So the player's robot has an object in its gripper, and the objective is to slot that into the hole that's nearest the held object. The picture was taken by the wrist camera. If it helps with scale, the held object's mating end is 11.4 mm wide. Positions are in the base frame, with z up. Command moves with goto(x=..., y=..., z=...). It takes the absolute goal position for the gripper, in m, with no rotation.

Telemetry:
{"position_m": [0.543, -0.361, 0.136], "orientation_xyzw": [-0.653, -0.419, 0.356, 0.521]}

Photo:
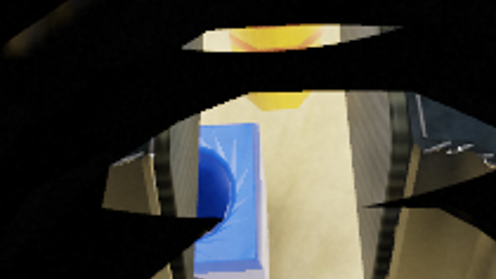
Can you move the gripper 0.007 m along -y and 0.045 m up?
goto(x=0.543, y=-0.368, z=0.181)
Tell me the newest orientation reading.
[-0.653, -0.419, 0.356, 0.521]
